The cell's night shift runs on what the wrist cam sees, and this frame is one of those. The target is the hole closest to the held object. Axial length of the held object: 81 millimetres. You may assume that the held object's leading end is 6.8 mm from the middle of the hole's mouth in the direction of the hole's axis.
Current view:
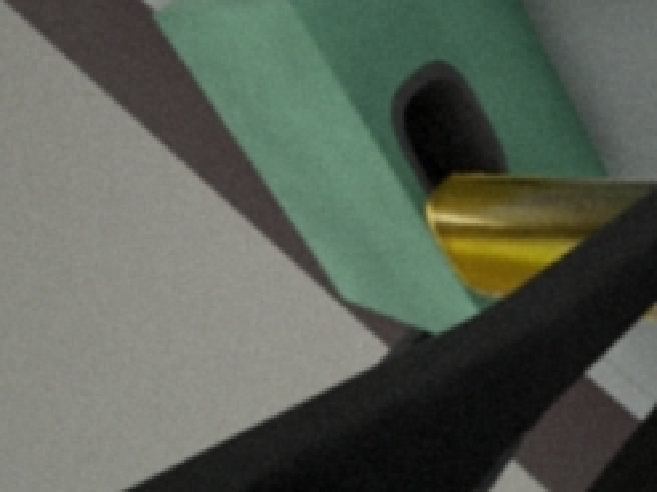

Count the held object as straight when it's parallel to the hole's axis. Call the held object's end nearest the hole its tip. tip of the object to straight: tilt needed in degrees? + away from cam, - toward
+3.5°
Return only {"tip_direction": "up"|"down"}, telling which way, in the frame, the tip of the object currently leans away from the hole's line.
{"tip_direction": "down"}
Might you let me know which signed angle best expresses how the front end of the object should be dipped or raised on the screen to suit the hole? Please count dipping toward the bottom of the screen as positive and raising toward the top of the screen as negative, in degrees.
-5.1°
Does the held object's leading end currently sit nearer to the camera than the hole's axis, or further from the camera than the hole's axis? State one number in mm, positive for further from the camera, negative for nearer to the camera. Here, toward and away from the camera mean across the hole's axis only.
-0.6
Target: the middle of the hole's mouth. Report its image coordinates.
x=453, y=146
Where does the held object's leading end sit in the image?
x=459, y=233
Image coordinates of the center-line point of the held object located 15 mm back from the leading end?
x=527, y=240
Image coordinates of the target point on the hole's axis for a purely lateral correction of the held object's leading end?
x=478, y=149
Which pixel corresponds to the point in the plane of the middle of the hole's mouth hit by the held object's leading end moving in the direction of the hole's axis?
x=434, y=227
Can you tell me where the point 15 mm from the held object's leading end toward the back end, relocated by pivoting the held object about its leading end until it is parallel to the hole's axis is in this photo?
x=522, y=248
